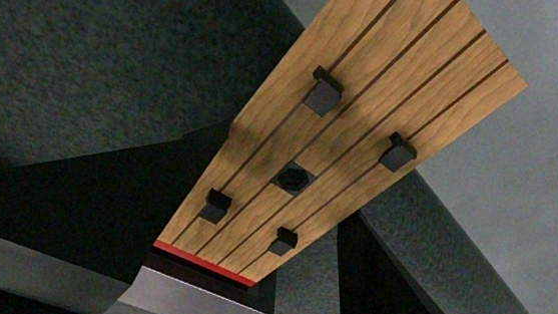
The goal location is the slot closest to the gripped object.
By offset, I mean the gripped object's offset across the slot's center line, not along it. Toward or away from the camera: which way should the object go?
Away from the camera
